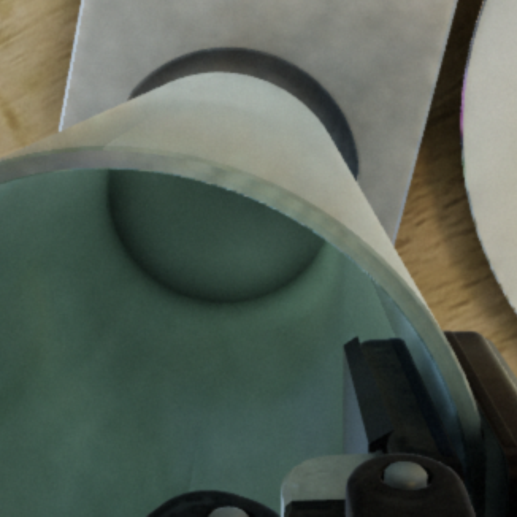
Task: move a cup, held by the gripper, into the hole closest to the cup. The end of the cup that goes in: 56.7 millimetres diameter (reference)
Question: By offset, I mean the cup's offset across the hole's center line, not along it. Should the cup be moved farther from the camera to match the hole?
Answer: No
